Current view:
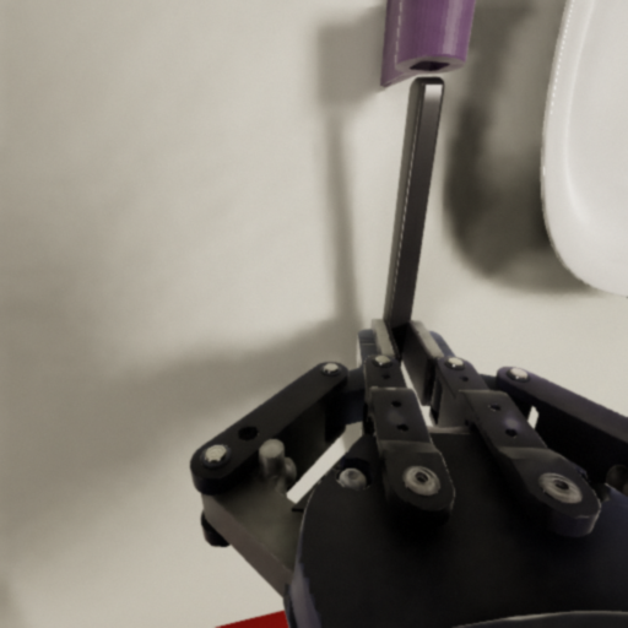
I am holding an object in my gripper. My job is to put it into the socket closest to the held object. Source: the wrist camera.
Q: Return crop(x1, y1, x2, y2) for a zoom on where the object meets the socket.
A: crop(330, 20, 510, 200)
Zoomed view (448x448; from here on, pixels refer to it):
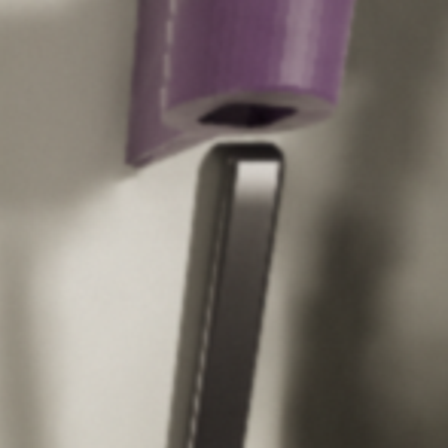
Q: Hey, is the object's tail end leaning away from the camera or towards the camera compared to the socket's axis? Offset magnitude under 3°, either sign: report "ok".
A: Away
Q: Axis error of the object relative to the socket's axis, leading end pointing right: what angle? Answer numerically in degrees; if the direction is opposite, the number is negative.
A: +1
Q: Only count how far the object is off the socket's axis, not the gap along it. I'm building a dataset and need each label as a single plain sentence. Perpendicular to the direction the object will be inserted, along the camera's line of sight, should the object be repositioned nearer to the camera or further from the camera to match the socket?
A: It should be repositioned further from the camera.
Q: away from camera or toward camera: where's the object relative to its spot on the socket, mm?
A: toward camera, 2.8 mm
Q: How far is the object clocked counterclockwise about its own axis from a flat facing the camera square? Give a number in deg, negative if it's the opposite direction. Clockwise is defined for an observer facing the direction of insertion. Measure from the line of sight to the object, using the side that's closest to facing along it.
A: -27
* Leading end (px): [244, 141]
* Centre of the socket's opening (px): [246, 115]
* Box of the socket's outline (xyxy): [190, 101, 306, 128]
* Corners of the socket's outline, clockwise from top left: [190, 122], [230, 101], [306, 108], [260, 128]
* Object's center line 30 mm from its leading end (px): [211, 385]
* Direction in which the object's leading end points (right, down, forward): [-0.01, -0.85, -0.52]
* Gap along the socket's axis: 3.4 mm
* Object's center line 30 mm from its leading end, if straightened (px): [213, 388]
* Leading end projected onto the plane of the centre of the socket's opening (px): [248, 110]
